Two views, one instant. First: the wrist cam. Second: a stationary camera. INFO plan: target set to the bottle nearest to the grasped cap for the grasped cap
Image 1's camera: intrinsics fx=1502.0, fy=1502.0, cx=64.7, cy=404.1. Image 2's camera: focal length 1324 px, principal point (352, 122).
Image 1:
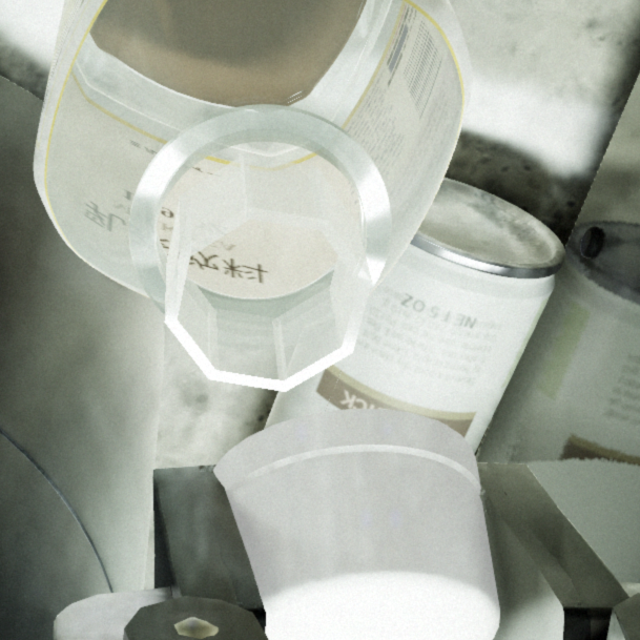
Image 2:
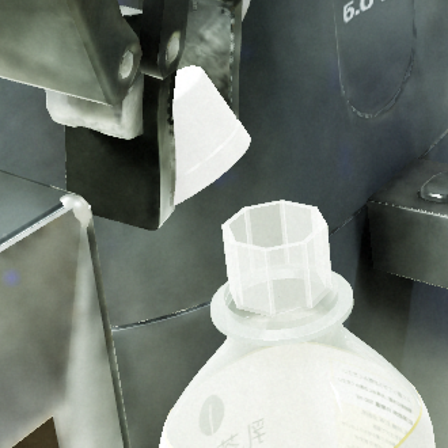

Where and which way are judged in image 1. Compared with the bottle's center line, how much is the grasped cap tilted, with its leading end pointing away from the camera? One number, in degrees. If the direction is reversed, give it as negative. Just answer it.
-28
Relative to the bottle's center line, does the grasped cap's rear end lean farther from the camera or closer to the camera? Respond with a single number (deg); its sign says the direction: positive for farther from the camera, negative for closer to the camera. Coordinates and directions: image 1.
28
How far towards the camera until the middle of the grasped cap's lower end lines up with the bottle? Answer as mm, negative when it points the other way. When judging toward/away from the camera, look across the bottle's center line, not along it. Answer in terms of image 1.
15.3
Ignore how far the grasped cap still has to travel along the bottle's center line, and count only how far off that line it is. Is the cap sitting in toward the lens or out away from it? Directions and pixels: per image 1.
out
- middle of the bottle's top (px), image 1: (267, 302)
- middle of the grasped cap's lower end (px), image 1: (340, 478)
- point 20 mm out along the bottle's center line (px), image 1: (276, 387)
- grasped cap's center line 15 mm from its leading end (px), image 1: (357, 602)
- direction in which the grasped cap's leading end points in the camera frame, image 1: [-0.02, -0.84, 0.54]
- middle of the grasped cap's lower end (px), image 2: (194, 174)
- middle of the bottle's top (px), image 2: (274, 224)
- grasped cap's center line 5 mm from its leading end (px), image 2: (182, 156)
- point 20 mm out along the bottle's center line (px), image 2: (265, 144)
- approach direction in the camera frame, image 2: [0.07, 0.91, 0.41]
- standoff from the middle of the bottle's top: 15.2 mm
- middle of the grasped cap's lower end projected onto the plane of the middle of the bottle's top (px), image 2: (202, 235)
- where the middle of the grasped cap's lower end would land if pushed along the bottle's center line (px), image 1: (329, 409)
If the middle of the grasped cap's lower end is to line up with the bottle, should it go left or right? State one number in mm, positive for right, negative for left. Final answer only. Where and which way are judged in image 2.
16.1
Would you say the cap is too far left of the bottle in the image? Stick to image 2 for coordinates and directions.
Yes
